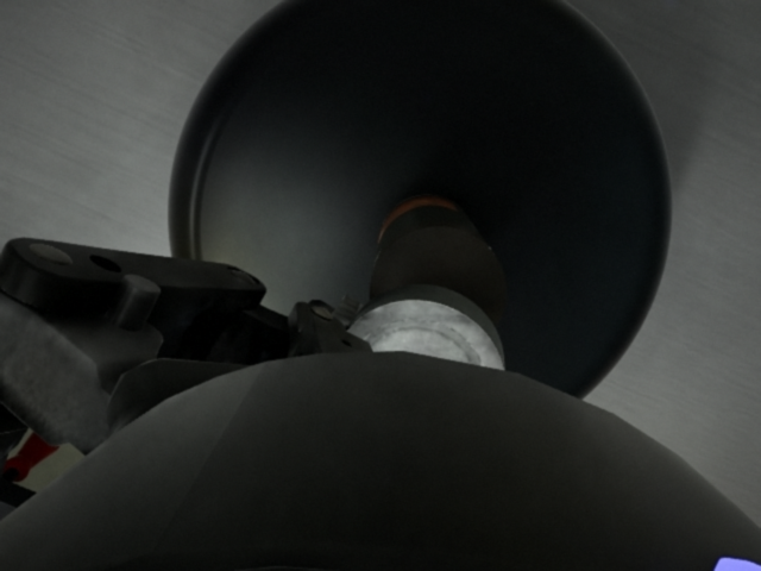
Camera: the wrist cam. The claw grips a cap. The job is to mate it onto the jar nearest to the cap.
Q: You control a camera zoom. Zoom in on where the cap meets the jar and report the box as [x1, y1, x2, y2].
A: [220, 170, 540, 490]
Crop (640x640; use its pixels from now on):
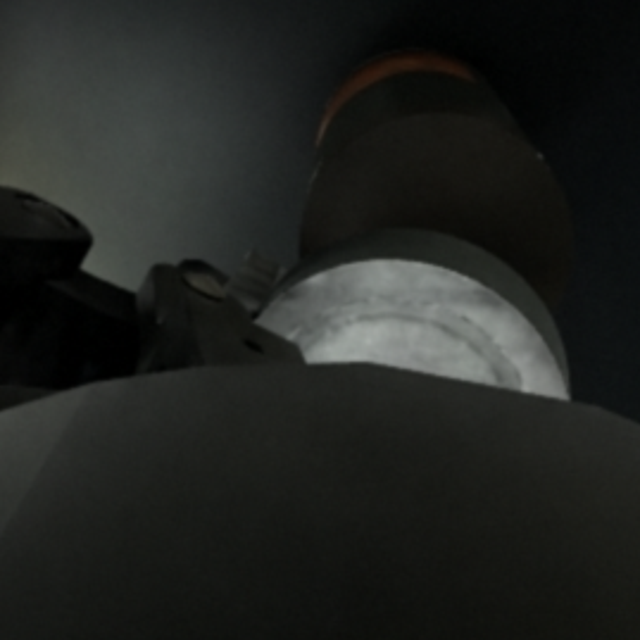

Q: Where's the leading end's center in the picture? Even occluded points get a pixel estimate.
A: (402, 384)

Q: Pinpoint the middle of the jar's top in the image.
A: (435, 249)

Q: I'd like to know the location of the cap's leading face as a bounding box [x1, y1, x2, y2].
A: [243, 228, 567, 529]

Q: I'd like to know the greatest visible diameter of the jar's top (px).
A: 277

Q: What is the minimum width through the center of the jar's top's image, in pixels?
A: 264

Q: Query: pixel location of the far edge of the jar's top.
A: (449, 378)

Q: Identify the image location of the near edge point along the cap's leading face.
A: (384, 228)

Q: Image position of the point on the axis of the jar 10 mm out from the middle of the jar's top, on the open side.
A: (439, 268)

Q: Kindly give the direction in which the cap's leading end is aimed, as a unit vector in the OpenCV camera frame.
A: [0.15, -0.28, 0.95]

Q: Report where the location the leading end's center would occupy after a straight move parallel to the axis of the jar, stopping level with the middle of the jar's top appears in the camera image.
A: (398, 306)

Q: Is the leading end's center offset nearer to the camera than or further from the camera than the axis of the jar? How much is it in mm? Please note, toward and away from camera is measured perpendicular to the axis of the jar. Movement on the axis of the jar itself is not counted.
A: 8.1 mm further

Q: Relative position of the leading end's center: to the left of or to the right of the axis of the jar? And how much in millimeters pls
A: 6.4 mm left

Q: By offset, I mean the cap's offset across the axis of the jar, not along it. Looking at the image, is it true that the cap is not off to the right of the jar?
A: Yes

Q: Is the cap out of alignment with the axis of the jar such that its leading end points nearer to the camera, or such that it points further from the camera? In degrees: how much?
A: 1° nearer

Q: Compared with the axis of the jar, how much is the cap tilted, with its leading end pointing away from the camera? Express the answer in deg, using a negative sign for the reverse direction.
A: -1

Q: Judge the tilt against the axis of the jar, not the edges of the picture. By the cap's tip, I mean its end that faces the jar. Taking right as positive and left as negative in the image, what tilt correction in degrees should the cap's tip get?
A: -7°

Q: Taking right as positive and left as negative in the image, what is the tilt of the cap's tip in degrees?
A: 7°
